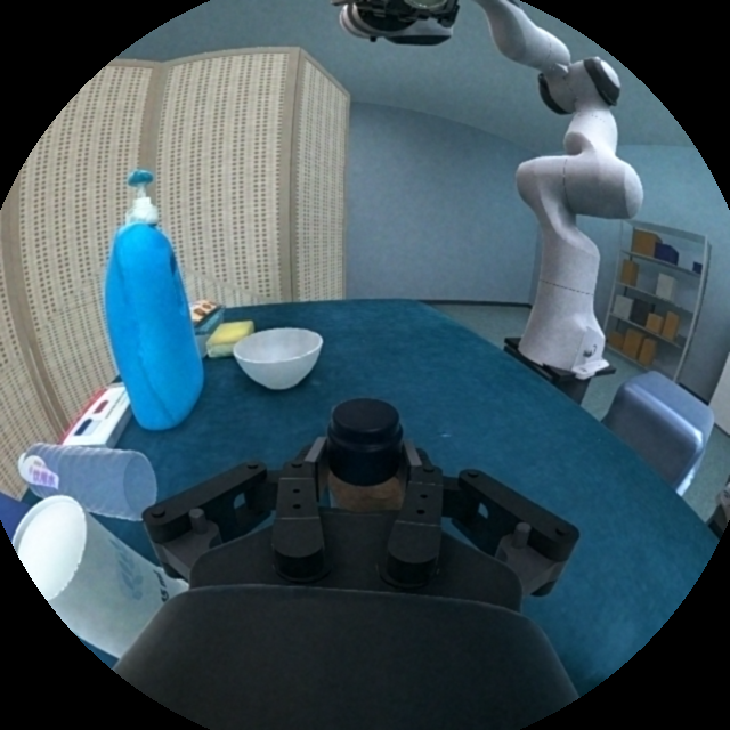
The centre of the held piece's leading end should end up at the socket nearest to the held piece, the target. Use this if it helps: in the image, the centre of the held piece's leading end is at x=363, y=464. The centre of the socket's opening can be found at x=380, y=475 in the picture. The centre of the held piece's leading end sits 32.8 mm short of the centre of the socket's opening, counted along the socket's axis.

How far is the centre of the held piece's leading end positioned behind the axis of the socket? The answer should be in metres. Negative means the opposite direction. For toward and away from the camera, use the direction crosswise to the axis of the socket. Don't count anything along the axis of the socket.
-0.0206
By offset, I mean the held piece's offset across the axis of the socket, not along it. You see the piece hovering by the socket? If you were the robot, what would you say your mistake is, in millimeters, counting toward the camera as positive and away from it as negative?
+20.6 mm
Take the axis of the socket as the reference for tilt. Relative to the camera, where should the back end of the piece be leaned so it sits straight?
Toward the camera
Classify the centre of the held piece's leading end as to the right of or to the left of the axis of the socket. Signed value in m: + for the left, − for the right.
0.0111
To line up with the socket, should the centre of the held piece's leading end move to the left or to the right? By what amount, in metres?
Right, 0.0111 m
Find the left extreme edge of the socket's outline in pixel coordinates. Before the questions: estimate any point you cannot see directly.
x=351, y=473
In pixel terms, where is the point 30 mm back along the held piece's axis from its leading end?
x=365, y=419
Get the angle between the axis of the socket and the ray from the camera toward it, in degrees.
41.0 deg
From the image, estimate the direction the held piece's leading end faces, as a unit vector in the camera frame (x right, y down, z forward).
[-0.03, 0.94, 0.33]
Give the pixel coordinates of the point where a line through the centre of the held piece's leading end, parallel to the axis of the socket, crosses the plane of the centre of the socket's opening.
x=362, y=497
